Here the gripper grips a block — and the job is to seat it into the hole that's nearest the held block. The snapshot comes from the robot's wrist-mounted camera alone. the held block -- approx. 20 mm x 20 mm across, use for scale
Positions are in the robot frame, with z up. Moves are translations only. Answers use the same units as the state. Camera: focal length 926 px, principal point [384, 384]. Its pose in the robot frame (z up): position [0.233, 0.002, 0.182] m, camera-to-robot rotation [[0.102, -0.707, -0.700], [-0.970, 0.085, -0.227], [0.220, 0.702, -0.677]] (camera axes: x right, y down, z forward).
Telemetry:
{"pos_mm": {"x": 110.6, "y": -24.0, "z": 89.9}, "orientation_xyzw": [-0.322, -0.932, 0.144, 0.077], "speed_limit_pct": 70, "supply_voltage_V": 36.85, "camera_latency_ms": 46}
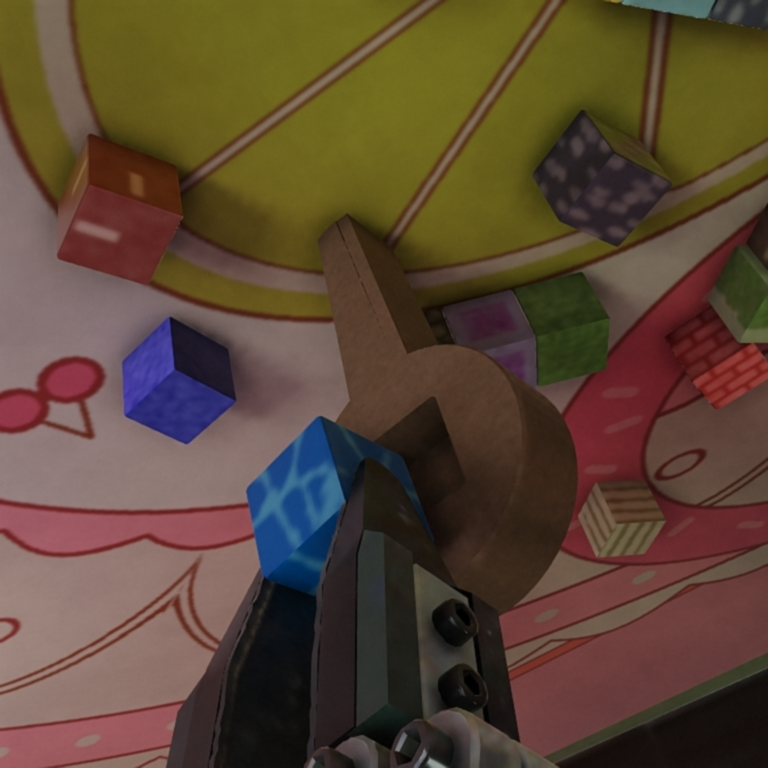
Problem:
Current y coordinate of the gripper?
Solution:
-24.0 mm
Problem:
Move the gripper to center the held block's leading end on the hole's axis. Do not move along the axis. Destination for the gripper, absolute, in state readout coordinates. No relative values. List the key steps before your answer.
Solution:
Now at {"x": 110.6, "y": -24.0, "z": 89.9}
Move by {"x": 2.8, "y": -2.5, "z": -15.4}
x: 110.6 + 2.8 = 113.4
y: -24.0 - 2.5 = -26.5
z: 89.9 - 15.4 = 74.5
Final answer: {"x": 113.4, "y": -26.5, "z": 74.5}
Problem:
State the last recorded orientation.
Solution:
[-0.322, -0.932, 0.144, 0.077]
